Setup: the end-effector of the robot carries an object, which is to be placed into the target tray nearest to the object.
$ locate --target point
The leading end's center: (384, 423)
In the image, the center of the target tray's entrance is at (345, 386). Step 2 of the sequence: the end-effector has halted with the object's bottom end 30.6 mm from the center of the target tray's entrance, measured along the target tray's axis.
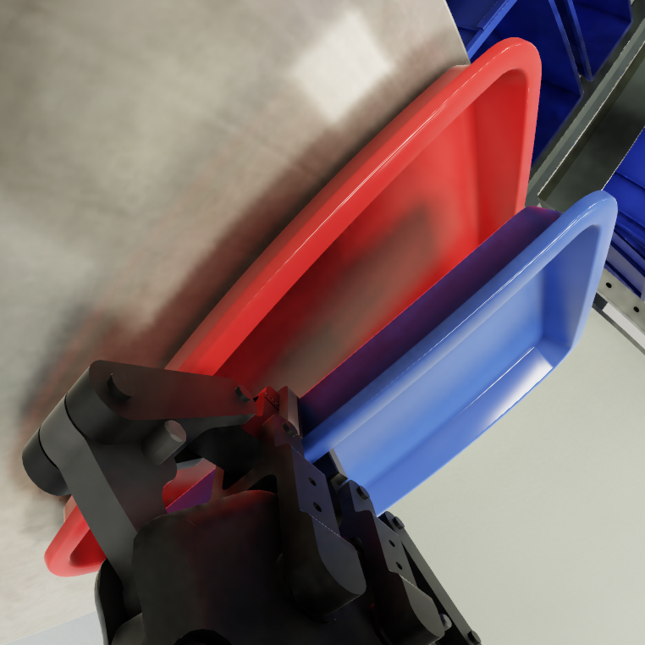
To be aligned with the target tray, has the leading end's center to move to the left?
yes
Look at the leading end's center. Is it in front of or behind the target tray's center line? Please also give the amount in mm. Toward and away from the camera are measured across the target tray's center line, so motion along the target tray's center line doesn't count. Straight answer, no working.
behind, 11.0 mm
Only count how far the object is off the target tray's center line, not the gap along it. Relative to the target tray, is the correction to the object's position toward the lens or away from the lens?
Toward the lens
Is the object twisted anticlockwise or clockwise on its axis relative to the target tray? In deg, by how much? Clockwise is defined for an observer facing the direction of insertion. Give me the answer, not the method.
clockwise, 1 deg
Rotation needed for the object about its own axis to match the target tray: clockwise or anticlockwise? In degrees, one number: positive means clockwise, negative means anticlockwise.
-1
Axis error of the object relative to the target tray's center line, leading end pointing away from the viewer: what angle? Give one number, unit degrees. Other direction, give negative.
7
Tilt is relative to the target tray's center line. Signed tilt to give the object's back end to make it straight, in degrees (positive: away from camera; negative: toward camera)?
+7°
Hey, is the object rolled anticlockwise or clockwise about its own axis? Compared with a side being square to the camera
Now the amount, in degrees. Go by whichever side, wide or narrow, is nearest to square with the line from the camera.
anticlockwise, 10 deg
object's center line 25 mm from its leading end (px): (408, 455)
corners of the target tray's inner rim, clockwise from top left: (529, 50), (510, 265), (270, 515), (51, 581)
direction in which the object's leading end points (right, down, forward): [-0.55, -0.68, 0.49]
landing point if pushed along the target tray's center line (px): (350, 388)
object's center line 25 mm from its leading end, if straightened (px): (412, 452)
